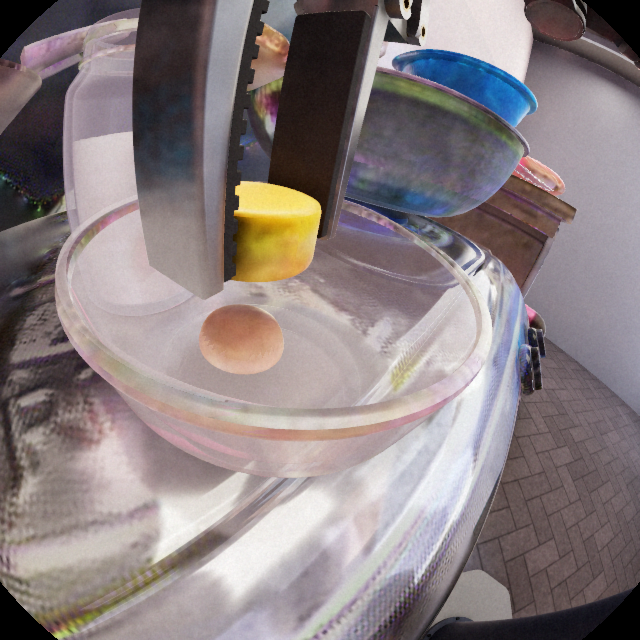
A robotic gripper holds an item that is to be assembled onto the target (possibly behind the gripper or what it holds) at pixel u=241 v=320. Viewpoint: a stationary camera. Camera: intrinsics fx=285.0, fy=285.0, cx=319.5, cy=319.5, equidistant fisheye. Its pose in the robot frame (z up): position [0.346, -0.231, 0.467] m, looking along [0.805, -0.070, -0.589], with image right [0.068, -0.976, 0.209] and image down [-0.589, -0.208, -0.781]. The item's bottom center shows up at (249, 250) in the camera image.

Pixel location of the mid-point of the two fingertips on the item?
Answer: (252, 238)

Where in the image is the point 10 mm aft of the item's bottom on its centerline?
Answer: (254, 211)

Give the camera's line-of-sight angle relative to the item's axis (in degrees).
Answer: 65

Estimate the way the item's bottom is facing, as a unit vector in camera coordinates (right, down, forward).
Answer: [-0.22, 0.78, 0.59]

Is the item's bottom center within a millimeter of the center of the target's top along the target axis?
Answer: no

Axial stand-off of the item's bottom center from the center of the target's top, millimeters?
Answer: 19 mm

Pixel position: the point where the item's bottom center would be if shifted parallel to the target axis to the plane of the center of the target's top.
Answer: (244, 312)

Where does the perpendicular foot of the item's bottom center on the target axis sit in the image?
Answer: (246, 256)

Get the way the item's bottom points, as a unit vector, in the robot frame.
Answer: [0.00, 0.01, -1.00]

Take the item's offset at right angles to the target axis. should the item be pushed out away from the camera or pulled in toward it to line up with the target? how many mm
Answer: pulled in toward the camera, 4 mm

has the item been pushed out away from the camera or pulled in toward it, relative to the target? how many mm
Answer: pushed out away from the camera, 4 mm

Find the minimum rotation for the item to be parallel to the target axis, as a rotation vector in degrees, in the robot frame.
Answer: [0, 0, 0]

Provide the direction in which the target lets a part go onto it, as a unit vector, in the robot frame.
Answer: [0.00, 0.00, -1.00]

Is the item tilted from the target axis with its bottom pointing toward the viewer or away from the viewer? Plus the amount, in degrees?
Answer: 0°
